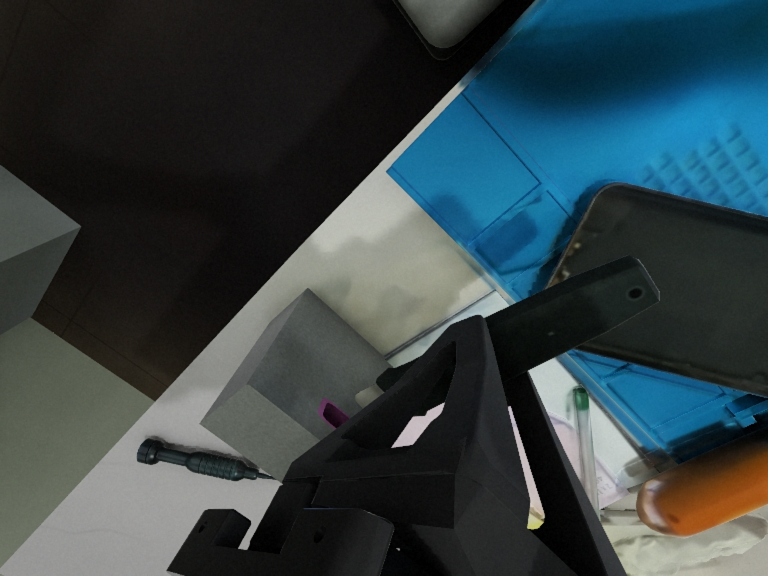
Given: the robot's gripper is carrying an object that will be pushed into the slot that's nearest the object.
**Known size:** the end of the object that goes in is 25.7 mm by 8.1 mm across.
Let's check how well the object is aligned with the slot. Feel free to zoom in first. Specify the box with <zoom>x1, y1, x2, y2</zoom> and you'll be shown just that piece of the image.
<zoom>210, 220, 520, 530</zoom>
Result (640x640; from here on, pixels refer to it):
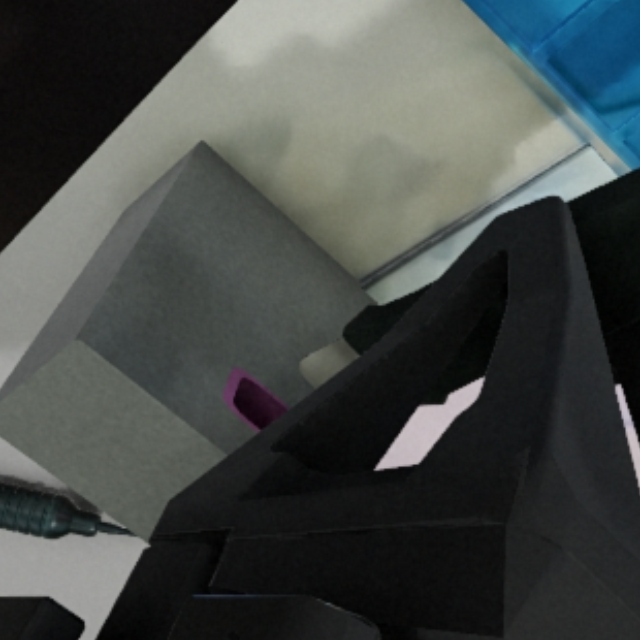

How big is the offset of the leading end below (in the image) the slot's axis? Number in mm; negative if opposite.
-0.8

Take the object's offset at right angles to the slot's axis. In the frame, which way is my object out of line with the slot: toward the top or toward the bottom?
top
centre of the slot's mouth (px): [282, 425]
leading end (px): [323, 395]
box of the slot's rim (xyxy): [230, 372, 329, 479]
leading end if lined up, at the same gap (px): [329, 395]

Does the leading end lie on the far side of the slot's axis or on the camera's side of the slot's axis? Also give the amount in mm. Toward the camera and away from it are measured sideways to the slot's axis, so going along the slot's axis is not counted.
1.9 mm to the camera's side

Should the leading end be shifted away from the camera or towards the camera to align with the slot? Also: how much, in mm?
1.9 mm away
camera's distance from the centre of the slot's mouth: 20.0 cm

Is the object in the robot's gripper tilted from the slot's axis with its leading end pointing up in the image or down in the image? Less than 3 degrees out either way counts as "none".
up

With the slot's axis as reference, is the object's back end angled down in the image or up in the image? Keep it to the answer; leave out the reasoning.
down
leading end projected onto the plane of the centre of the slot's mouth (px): [275, 425]
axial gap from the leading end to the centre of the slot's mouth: 15.3 mm
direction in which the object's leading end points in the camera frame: [-0.75, 0.48, 0.44]
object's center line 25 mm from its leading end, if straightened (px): [408, 340]
